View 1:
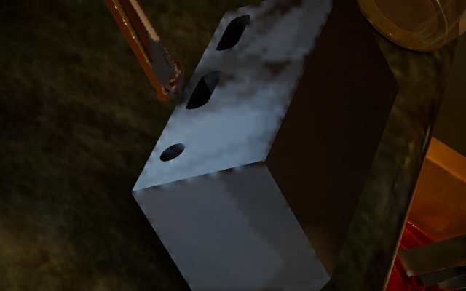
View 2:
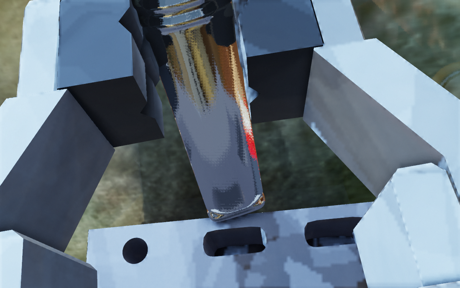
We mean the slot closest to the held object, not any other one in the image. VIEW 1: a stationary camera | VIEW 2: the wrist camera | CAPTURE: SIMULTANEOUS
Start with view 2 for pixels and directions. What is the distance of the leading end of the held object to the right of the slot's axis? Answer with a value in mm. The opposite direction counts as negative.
4.9
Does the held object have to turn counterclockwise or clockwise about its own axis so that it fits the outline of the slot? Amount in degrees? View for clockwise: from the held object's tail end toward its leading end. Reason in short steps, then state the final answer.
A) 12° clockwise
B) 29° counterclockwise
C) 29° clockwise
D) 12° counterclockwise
Across its leading end, its midline runs from [212, 214] to [261, 199]
Matched to the slot, that would run from [211, 209] to [262, 204]
So it's rolled about 12° counterclockwise
Answer: A
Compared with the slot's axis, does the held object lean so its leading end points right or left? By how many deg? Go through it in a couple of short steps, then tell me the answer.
Leading end at [236, 207]
50 mm back along its center line: [221, 148]
If it were straight, that would be at [219, 149]
The difference has a component of 2.7 px right
At about 3.93 px/mm, that's 2.7 / 3.93 = 0.7 mm
Its tail end leans asin(0.7 / 50) = 1° that way, so its leading end points left
Answer: left, 1°
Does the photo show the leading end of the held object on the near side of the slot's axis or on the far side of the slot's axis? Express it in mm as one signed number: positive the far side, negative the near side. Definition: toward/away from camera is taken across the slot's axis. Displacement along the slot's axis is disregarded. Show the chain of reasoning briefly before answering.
View 2: leading end at [236, 207], slot at [234, 241]
View 1: leading end at [175, 89], slot at [204, 89]
Let g be the gap along the axis, d the offset away from view 2's camera, and s the offset to the right in view 2
s ≈ 4.9 mm
In view 2 it looks 10.6 mm out along the axis: 0.24 g + 0.97 d - 0.06 s = 10.6
In view 1 it looks 5.0 mm out along the axis: 0.91 g + 0.13 d + 0.4 s = 5.0
Solving: g = 1.8 mm, d = 10.8 mm
Answer: 10.8
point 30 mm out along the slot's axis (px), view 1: [163, 19]
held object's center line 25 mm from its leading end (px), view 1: [141, 31]
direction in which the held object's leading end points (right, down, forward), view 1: [0.44, 0.78, 0.44]
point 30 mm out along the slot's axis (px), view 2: [224, 218]
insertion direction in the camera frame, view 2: [0.10, 0.42, 0.90]
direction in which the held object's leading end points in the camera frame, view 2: [0.09, 0.43, 0.90]
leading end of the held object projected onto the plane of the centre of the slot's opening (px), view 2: [237, 208]
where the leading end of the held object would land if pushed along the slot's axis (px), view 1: [177, 94]
